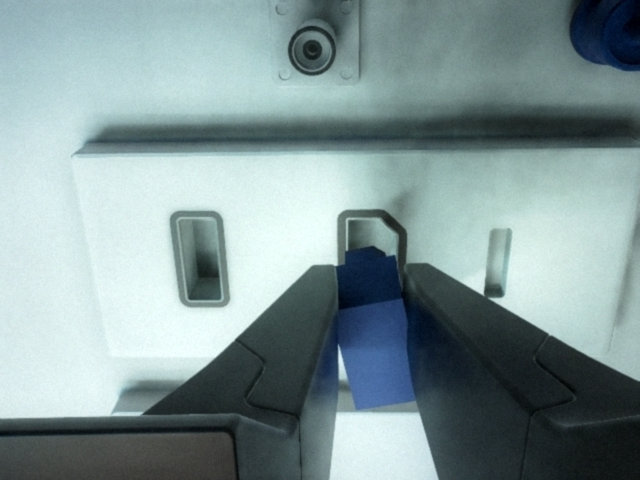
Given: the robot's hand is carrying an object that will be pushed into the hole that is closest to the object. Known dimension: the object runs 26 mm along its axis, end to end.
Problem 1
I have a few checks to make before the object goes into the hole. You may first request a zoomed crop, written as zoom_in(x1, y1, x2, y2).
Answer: zoom_in(230, 160, 490, 420)
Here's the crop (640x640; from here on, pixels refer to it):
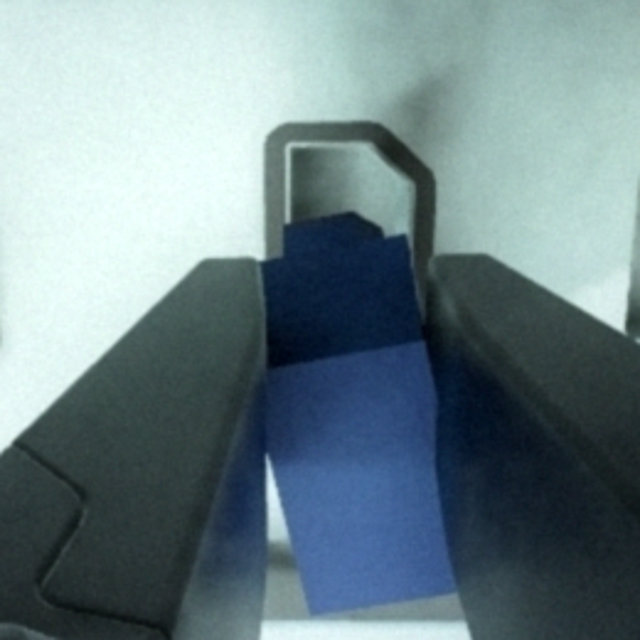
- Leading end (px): (349, 301)
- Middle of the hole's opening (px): (348, 245)
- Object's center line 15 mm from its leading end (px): (357, 397)
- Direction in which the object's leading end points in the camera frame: [0.04, -0.42, 0.91]
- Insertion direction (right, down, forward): [0.03, -0.41, 0.91]
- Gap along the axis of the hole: 5.5 mm
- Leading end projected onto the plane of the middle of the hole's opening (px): (346, 272)
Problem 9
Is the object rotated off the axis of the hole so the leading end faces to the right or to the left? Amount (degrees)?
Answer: 1° right
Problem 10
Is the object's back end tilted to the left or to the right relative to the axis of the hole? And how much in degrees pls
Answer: 1° left
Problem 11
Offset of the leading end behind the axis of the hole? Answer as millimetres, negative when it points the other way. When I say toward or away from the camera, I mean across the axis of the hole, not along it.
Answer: +2.6
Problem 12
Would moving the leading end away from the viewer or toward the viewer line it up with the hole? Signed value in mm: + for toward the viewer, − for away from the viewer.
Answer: +2.6
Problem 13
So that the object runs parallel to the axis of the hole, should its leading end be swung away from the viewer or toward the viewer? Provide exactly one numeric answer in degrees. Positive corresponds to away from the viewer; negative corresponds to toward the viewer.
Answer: +1
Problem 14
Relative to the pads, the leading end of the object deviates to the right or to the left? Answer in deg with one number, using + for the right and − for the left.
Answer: +3
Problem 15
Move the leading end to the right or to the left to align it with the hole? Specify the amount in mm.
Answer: 0.5 mm right
